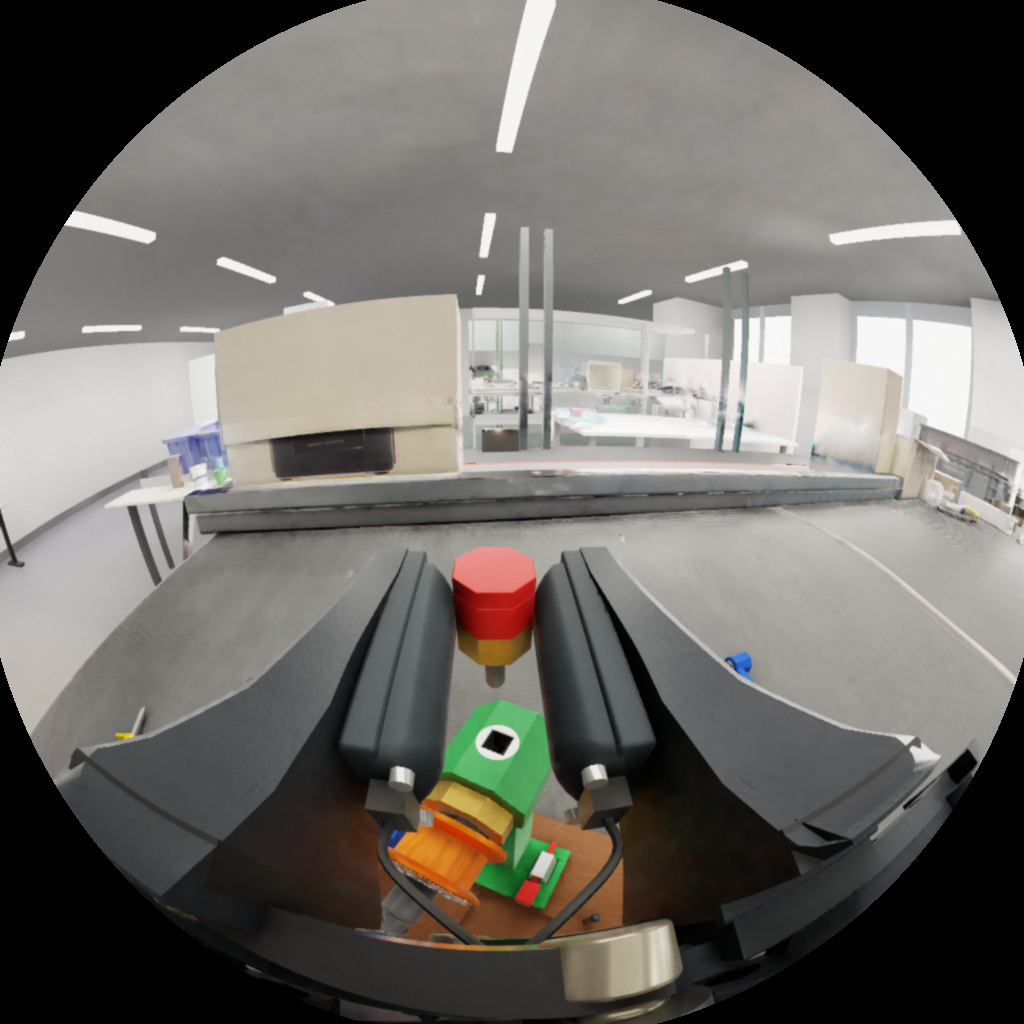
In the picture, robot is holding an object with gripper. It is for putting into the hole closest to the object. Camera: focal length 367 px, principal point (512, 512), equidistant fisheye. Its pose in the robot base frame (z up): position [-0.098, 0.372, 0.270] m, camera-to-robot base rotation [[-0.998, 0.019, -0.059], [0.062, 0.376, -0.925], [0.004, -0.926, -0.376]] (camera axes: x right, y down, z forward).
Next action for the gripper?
Swing the object's rear end 4° away from the viewer, pivoting on its leading end. Shift the object 2.9 mm toward the viewer. Then guide it straight in.
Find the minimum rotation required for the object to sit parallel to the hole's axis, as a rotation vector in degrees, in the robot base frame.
[4, 1, 0]
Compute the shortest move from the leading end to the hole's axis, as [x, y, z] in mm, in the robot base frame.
[0.0, 2.9, 0.0]
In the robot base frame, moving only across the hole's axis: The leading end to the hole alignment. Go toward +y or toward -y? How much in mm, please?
+y, 2.9 mm
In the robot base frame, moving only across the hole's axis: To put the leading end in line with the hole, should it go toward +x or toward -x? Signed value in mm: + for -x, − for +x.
0.0
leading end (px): (495, 683)
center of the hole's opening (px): (497, 742)
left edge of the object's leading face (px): (486, 683)
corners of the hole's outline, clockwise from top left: (492, 730), (512, 737), (502, 754), (482, 746)
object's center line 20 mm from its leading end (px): (494, 629)
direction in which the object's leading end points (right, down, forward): [-0.02, 0.90, 0.43]
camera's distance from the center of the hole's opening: 11.6 cm
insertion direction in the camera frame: [0.00, 0.93, 0.38]
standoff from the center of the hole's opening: 24.6 mm
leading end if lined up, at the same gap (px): (495, 692)
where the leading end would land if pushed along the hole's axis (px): (497, 734)
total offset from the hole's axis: 2.9 mm
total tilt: 4°
